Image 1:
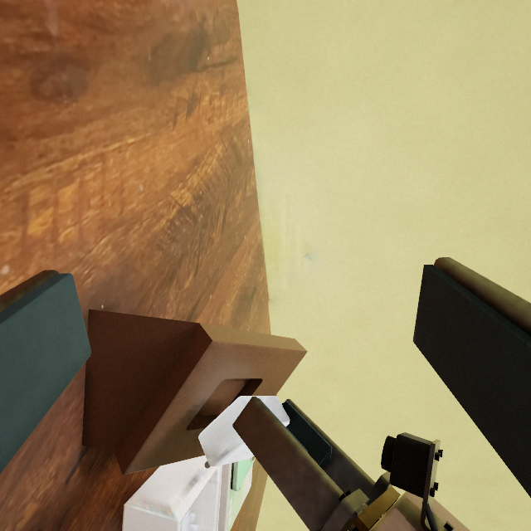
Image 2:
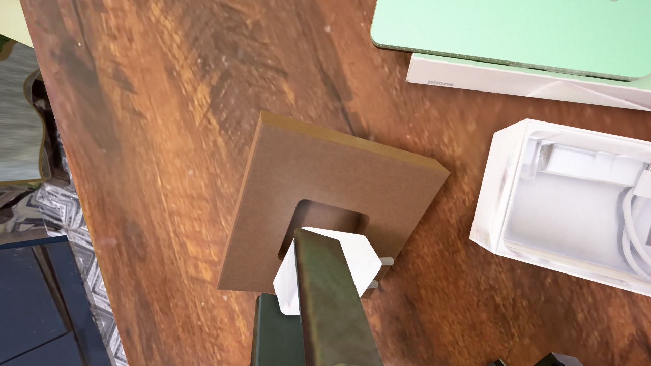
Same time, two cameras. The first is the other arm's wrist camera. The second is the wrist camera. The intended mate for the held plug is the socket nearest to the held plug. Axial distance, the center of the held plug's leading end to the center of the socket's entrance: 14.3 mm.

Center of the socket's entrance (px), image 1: (226, 403)
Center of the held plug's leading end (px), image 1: (238, 414)
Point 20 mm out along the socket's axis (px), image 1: (241, 425)
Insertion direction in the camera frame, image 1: [-0.59, -0.51, 0.62]
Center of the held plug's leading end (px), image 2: (319, 258)
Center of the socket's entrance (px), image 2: (323, 238)
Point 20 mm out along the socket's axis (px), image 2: (330, 263)
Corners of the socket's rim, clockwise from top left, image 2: (299, 198), (374, 212), (343, 269), (274, 262)
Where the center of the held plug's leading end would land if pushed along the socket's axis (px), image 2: (314, 240)
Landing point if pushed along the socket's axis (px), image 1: (227, 398)

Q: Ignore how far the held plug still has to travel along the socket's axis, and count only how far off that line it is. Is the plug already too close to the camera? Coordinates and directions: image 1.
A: Yes

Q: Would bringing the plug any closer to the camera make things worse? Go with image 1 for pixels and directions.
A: Yes

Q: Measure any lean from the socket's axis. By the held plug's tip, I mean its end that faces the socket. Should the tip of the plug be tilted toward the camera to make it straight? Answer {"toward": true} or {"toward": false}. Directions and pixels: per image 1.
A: {"toward": false}

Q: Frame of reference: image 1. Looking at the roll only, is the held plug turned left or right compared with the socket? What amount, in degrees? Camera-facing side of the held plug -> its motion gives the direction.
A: Right, 3°

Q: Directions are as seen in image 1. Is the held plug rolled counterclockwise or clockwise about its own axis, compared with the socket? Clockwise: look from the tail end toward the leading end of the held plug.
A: Clockwise

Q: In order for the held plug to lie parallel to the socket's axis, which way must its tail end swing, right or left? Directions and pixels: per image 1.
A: Right

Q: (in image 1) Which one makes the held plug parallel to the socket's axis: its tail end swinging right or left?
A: Right
